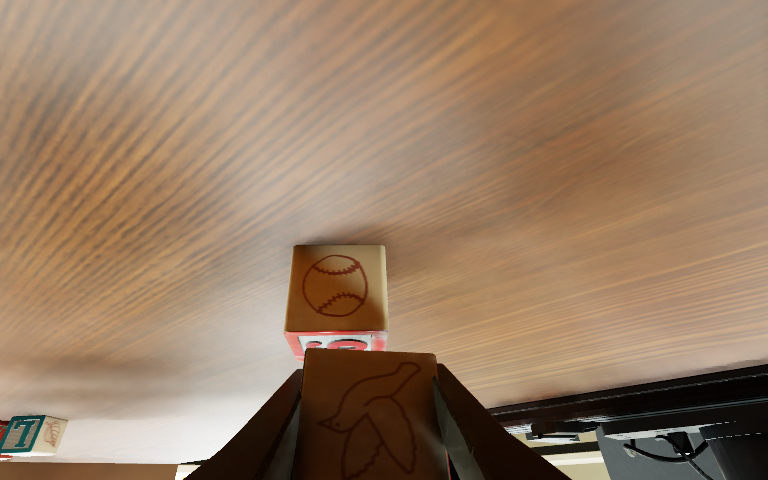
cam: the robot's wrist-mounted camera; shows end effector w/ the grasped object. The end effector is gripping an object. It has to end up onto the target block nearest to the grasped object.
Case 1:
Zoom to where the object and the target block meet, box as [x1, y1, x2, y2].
[110, 110, 480, 480]
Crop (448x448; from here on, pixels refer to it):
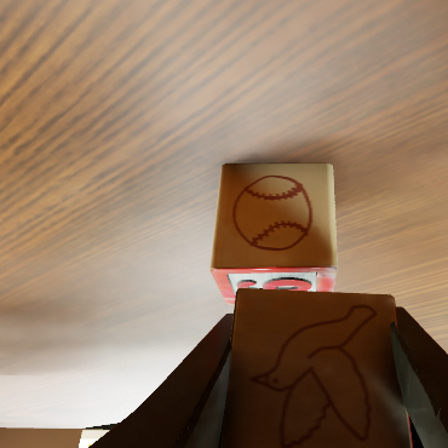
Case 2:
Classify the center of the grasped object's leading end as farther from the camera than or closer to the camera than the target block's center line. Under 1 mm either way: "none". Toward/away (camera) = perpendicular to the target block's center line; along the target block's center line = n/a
Closer
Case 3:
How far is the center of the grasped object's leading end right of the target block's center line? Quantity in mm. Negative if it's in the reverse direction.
7.4
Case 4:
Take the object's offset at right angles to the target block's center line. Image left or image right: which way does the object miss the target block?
Image right
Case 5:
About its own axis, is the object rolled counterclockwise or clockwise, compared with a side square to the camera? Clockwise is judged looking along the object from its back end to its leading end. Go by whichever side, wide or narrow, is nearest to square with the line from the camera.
Clockwise
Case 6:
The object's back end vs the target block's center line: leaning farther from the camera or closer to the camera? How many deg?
7° closer
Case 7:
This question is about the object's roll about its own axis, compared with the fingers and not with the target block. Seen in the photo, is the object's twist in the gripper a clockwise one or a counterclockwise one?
It's a clockwise twist.
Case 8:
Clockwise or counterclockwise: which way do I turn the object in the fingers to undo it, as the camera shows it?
counterclockwise
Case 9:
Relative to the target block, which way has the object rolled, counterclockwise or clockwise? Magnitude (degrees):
7° clockwise
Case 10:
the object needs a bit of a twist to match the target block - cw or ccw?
ccw
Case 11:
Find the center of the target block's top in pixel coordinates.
[276, 288]
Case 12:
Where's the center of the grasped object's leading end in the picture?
[308, 317]
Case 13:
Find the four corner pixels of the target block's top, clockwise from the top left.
[207, 269], [338, 266], [332, 303], [225, 305]
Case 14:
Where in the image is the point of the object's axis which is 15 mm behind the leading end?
[307, 393]
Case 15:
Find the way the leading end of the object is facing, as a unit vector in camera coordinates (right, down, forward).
[-0.03, -0.76, 0.65]
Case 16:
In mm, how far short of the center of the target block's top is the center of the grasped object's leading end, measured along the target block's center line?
11.4 mm
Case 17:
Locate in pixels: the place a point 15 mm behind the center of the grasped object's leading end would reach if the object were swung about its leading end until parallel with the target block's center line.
[309, 395]
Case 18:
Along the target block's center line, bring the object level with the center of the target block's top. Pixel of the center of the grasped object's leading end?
[307, 266]
